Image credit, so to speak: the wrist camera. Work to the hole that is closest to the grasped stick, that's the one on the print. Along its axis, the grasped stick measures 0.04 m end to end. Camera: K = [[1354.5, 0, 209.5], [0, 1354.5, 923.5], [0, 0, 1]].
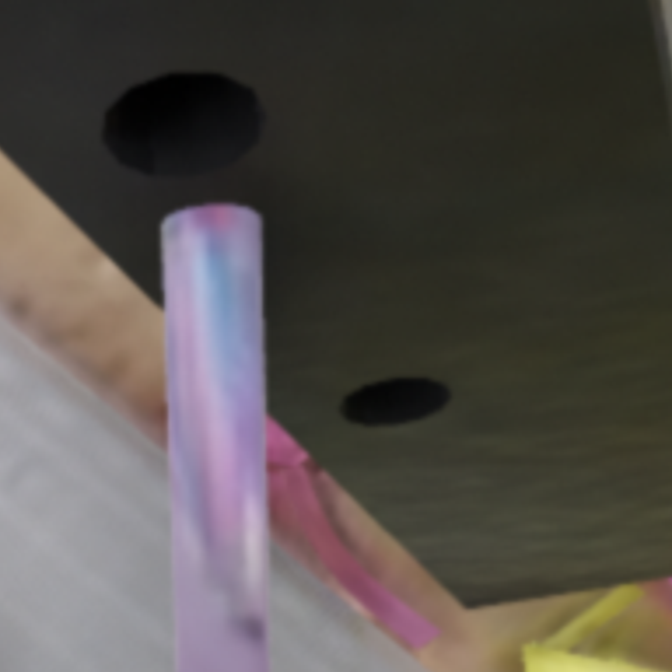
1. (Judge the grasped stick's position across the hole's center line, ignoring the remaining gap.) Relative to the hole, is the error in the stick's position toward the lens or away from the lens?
Away from the lens
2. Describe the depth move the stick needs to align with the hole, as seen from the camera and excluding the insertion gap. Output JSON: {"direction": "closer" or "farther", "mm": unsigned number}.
{"direction": "closer", "mm": 3.7}
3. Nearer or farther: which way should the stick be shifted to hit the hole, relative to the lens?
Nearer
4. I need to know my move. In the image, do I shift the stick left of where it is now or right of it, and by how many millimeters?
Left of it, 1.3 mm
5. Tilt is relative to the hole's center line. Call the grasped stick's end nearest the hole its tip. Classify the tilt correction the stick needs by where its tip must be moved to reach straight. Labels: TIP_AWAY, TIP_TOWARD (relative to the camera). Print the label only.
TIP_AWAY
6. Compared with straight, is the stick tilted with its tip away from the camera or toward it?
It's tilted with its tip toward the camera.
